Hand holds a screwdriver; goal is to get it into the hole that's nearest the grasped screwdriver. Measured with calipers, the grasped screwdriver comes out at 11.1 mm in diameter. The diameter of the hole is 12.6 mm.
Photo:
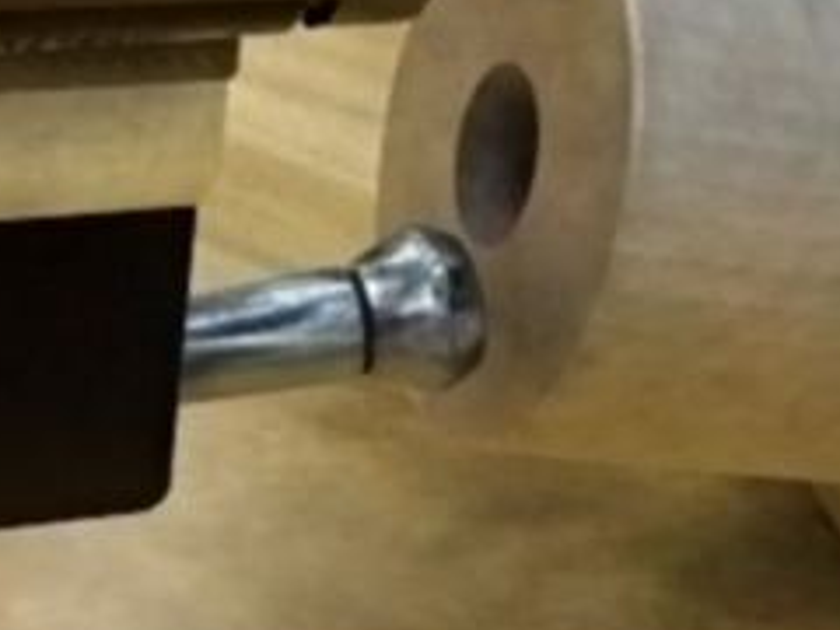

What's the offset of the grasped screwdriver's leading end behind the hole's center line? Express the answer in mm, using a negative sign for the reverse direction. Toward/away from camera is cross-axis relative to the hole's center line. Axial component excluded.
-5
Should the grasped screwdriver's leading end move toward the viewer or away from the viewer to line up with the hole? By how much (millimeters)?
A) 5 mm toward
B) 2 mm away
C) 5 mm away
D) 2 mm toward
C
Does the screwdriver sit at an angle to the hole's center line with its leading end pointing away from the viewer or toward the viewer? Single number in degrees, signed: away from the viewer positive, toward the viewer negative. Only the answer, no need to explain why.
-9
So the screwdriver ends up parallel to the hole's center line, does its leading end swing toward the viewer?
no
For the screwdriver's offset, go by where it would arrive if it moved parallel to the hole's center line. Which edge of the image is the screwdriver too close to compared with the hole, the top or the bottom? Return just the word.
bottom
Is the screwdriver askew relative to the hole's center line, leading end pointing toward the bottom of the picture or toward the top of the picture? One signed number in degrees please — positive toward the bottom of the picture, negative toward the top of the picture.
-16
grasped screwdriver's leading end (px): x=468, y=302
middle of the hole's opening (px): x=495, y=155
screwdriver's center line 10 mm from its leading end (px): x=320, y=327
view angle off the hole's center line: 64°
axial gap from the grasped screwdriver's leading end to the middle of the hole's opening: 3 mm
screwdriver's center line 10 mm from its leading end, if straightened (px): x=327, y=286
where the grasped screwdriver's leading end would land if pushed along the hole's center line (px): x=511, y=307
